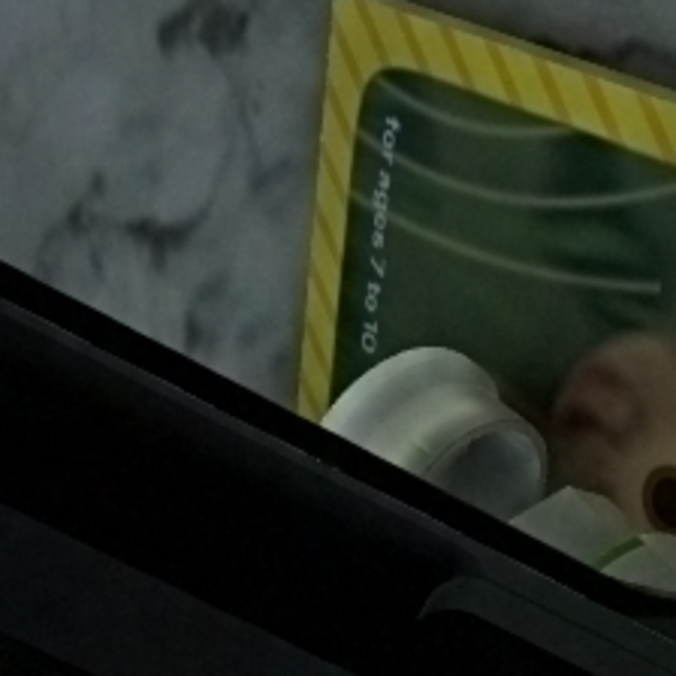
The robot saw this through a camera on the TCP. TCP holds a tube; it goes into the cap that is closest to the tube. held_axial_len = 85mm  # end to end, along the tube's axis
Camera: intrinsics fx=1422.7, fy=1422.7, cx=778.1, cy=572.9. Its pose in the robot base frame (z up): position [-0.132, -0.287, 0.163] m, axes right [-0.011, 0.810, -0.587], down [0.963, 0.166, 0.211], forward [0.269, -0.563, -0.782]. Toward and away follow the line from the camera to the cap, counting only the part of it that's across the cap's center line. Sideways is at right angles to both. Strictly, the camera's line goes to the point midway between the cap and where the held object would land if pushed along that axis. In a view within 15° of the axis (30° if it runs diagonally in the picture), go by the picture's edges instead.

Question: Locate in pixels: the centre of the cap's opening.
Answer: (473, 507)

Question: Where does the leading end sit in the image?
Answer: (541, 557)

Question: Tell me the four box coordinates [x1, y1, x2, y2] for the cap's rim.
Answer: [403, 431, 539, 582]

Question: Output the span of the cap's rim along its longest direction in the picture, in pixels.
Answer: 178 px

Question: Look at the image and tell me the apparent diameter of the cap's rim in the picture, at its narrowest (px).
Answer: 101 px

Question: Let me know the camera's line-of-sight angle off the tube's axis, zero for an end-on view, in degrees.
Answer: 59°

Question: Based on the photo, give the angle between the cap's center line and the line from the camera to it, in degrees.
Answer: 56°

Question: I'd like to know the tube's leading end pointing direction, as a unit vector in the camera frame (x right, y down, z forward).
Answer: [-0.69, -0.60, 0.40]

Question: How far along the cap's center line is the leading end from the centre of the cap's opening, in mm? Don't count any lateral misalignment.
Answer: 16.4 mm

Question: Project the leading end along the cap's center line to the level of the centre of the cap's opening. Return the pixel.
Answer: (460, 495)

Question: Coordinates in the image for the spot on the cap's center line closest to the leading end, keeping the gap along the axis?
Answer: (553, 568)

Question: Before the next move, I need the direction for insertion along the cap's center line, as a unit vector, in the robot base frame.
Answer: [-0.40, -0.92, 0.03]

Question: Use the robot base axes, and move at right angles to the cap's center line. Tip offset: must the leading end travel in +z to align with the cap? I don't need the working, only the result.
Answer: no

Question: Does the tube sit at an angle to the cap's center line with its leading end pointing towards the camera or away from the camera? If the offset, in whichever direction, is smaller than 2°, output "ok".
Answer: ok

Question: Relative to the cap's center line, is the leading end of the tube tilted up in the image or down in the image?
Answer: up

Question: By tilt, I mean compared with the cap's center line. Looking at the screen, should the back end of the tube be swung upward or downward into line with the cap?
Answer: upward

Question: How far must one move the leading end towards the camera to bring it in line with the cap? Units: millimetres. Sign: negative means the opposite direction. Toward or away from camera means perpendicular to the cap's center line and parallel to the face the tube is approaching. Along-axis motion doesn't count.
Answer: -4.5

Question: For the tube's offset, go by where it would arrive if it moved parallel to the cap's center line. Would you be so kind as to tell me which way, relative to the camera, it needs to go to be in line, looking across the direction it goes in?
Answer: Away from the camera

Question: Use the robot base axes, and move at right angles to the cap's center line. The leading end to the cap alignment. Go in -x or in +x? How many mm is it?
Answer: +x, 2.5 mm

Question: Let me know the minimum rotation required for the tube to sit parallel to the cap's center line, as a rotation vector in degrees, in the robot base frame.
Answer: [-3, 2, 4]
